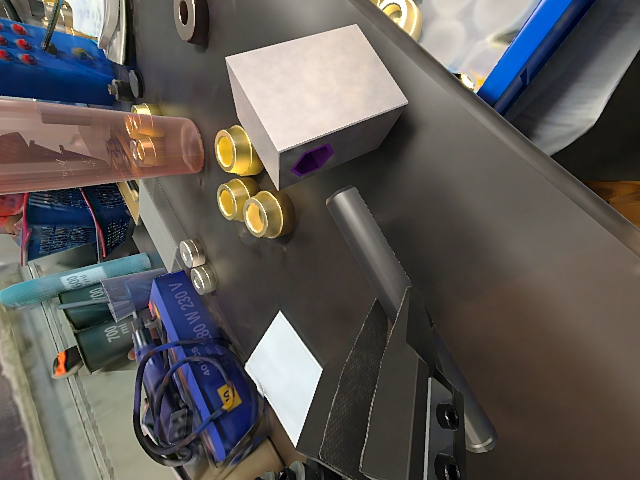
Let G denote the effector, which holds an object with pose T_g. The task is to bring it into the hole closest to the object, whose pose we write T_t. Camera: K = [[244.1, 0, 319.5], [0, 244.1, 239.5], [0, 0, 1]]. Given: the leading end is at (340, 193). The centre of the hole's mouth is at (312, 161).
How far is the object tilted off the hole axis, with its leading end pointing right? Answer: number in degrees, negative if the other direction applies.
1
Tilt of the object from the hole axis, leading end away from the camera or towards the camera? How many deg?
Away, 1°
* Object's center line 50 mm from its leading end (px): (397, 294)
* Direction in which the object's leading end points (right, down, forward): [-0.47, -0.87, 0.14]
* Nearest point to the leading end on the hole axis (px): (333, 197)
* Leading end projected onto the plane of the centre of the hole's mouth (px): (318, 157)
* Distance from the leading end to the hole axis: 3.2 mm
